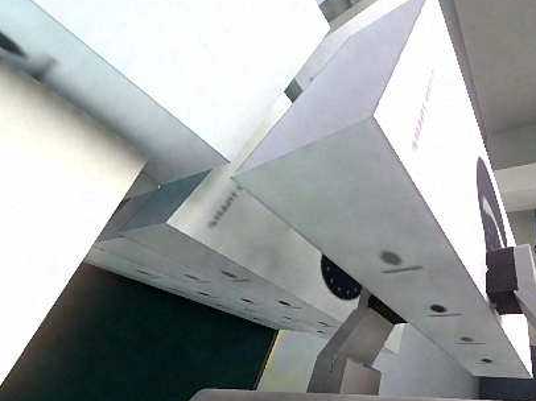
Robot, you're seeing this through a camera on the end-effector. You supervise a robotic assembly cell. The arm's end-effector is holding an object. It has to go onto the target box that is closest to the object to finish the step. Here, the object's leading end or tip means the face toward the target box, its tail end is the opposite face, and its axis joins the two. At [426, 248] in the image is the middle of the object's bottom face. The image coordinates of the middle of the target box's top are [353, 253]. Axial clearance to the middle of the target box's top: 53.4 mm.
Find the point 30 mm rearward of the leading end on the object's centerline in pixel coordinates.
[488, 238]
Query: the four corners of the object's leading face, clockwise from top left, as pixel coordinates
[348, 36], [475, 266], [473, 375], [229, 178]
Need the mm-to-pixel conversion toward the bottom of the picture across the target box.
1.6
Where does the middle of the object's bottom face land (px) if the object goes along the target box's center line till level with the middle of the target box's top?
[340, 255]
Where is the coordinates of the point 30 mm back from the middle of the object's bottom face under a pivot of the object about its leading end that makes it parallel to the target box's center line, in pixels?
[489, 243]
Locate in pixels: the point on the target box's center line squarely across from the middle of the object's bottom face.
[435, 246]
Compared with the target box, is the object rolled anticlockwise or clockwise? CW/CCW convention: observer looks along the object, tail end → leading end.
Clockwise
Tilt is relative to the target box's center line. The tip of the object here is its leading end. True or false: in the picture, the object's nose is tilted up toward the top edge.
False
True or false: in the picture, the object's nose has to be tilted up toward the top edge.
True
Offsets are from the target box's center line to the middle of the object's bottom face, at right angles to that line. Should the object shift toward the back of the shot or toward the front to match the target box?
Toward the back
